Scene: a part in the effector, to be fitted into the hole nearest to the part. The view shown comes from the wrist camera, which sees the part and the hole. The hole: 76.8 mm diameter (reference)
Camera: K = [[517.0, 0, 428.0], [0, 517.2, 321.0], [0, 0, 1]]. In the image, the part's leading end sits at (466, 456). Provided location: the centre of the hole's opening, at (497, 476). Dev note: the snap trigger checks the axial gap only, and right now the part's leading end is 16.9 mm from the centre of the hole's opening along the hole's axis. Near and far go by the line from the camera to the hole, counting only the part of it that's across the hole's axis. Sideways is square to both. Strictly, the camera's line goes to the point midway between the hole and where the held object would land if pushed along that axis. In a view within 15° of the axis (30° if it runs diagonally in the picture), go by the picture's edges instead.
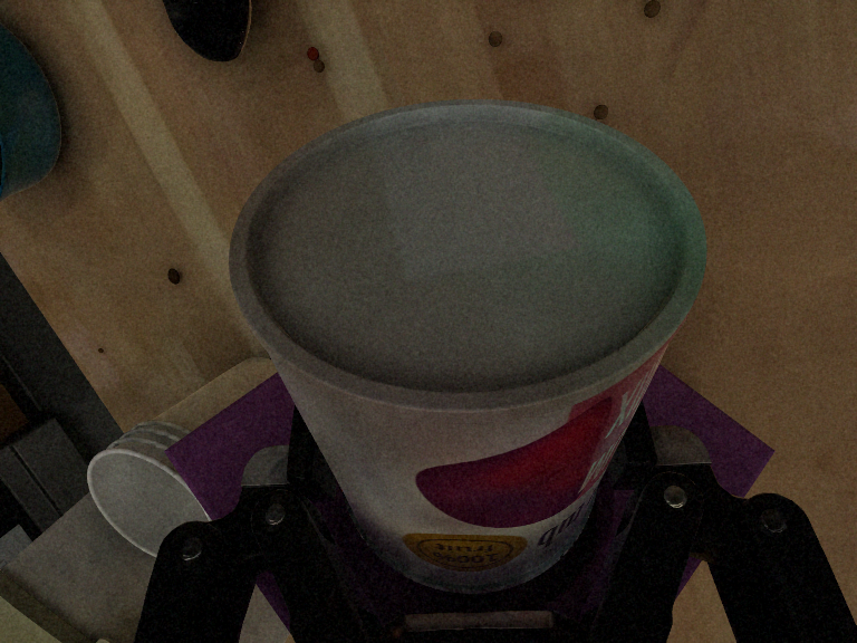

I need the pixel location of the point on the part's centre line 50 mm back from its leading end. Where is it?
(464, 358)
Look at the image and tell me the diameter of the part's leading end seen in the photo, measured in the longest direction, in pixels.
254 px
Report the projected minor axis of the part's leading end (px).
237 px
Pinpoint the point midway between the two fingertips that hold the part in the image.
(460, 330)
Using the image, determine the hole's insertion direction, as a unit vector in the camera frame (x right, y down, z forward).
[-0.05, 0.57, 0.82]
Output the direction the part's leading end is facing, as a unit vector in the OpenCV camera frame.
[0.07, 0.64, 0.76]
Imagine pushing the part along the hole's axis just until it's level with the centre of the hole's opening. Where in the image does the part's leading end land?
(460, 474)
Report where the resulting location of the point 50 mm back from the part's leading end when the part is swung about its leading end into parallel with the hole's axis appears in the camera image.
(491, 377)
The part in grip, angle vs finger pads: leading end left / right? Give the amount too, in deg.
Left, 2 deg
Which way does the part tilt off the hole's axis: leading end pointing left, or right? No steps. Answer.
Right
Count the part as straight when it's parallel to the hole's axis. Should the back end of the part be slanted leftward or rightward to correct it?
It should be slanted rightward.
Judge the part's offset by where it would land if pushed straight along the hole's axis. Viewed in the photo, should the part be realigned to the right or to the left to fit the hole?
Right
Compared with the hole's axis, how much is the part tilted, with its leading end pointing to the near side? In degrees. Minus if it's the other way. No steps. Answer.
2
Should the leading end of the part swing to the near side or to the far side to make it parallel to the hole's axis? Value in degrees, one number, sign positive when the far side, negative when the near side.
2
